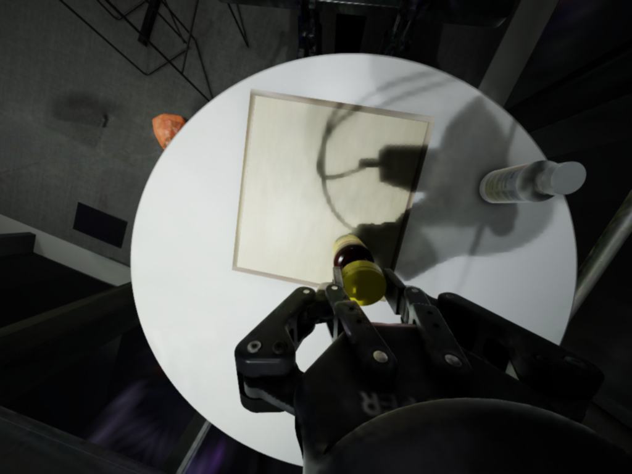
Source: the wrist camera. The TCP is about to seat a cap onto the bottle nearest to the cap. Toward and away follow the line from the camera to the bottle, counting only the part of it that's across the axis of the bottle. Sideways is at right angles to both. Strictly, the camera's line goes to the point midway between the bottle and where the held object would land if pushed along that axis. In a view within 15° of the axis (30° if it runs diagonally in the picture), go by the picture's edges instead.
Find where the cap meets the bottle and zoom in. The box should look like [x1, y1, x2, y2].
[310, 210, 410, 310]
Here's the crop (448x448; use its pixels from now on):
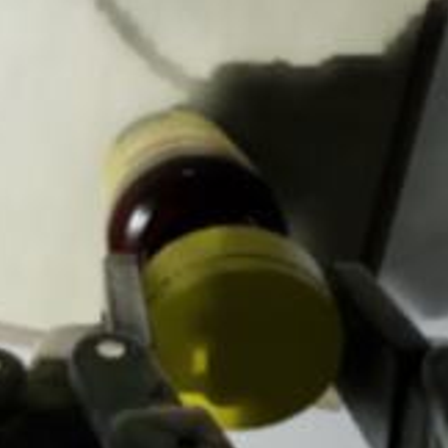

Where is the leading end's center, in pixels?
(227, 308)

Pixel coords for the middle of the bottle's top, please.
(208, 268)

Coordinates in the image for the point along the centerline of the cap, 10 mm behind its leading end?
(235, 340)

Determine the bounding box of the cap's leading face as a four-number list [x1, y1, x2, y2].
[128, 224, 327, 384]

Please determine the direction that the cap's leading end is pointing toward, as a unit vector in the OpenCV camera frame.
[0.05, -0.41, 0.91]

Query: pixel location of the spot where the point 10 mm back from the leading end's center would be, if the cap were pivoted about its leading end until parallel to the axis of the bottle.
(235, 328)

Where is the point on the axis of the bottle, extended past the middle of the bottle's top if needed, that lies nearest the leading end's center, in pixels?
(235, 335)

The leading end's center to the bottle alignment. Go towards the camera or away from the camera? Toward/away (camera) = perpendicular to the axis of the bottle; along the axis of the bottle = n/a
Away

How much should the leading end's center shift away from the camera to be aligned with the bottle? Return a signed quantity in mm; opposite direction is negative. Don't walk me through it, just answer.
6.0

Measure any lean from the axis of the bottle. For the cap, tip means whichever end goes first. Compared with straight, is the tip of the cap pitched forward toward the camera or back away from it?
The tip is pitched forward toward the camera.

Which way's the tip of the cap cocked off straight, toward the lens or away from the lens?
Toward
